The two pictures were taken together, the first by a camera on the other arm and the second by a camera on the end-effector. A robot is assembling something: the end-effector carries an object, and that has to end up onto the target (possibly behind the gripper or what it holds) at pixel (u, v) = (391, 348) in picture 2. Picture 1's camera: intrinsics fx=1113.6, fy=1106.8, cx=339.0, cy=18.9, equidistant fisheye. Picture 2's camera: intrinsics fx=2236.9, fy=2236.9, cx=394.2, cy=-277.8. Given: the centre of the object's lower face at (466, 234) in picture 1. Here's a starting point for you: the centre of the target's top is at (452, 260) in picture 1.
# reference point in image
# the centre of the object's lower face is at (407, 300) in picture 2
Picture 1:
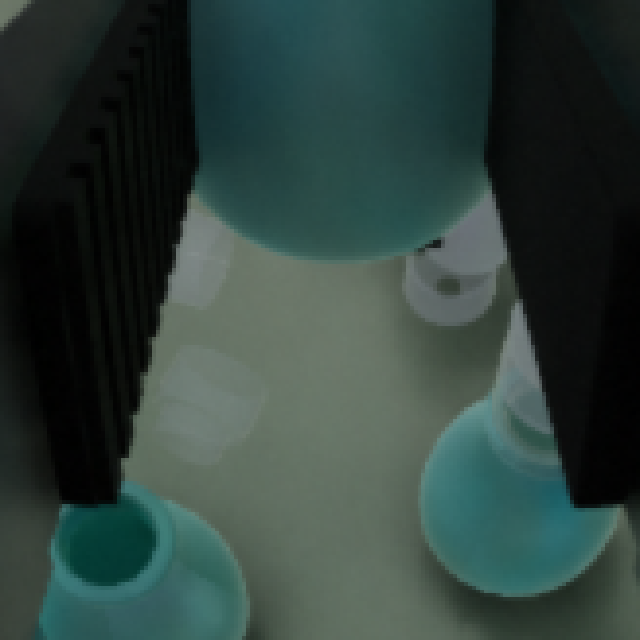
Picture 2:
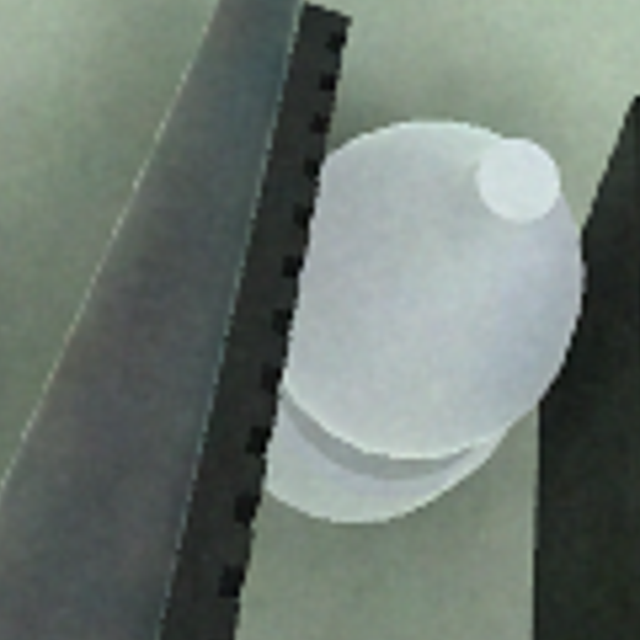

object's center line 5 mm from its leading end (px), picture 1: (470, 221)
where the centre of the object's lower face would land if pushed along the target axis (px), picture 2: (364, 332)

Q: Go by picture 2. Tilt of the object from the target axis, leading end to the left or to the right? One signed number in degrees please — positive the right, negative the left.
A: 2

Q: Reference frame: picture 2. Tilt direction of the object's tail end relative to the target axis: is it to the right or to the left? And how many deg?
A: 2 deg left

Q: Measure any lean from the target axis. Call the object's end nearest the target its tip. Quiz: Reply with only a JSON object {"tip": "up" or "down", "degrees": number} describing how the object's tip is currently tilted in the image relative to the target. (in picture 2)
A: {"tip": "down", "degrees": 3}

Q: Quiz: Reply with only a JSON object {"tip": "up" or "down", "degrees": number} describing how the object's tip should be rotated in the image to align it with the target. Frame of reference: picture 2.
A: {"tip": "up", "degrees": 3}
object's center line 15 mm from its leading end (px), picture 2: (467, 236)
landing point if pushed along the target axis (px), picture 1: (462, 262)

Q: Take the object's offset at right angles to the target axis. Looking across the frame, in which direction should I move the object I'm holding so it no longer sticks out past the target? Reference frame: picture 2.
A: To the right.

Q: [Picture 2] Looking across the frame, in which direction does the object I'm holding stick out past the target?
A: To the left.
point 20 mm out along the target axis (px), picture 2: (480, 288)
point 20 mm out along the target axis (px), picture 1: (460, 206)
